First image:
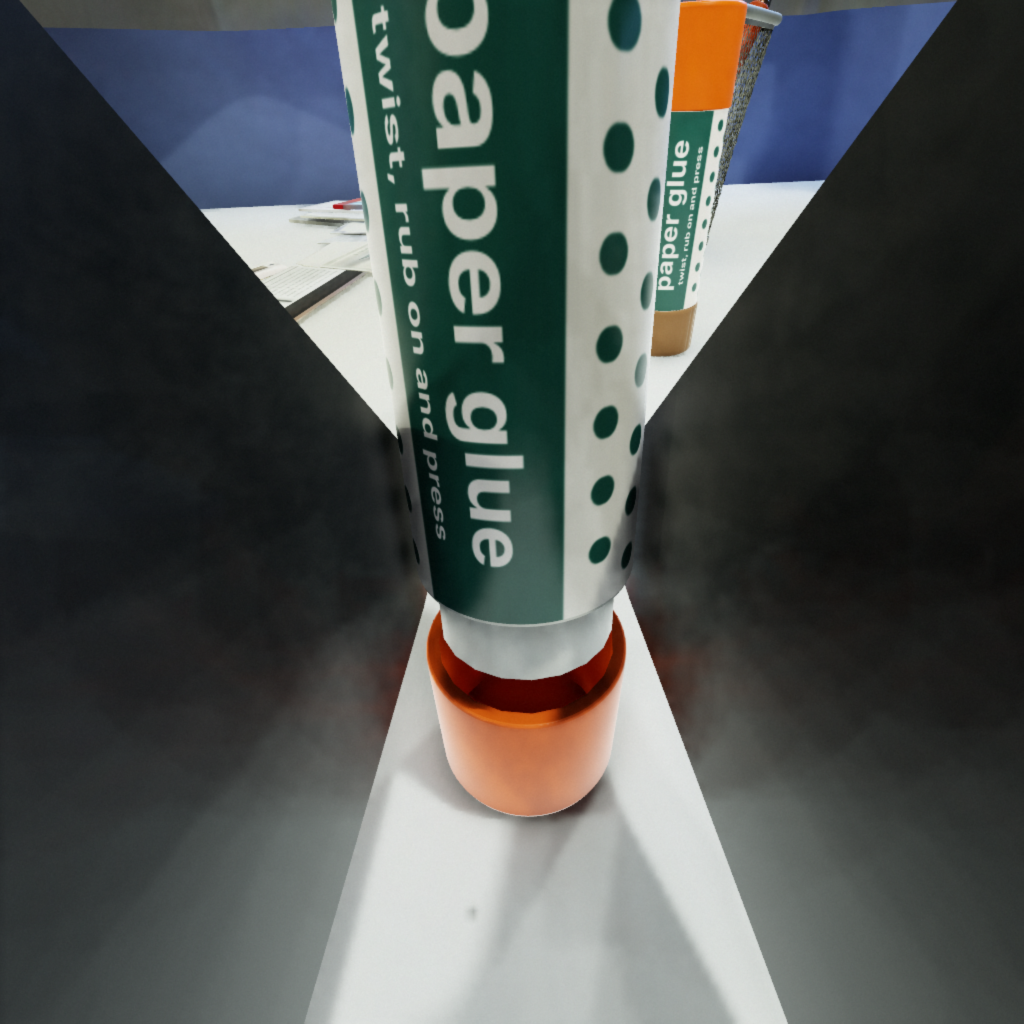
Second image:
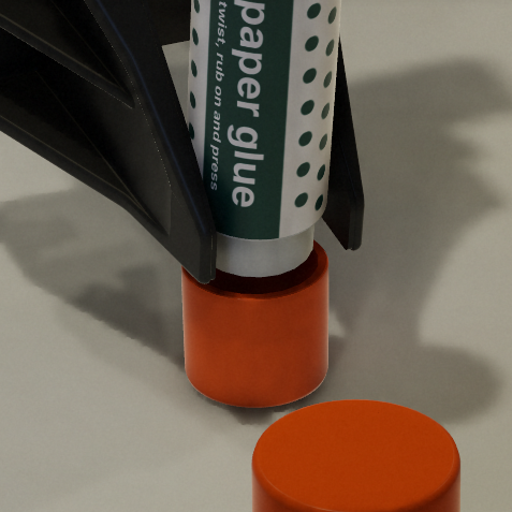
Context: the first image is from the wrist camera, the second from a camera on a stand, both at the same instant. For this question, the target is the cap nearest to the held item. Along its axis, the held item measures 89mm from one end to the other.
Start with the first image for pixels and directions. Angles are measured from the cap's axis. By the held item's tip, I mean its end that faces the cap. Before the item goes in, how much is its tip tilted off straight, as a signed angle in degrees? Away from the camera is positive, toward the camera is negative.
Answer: -7.6°
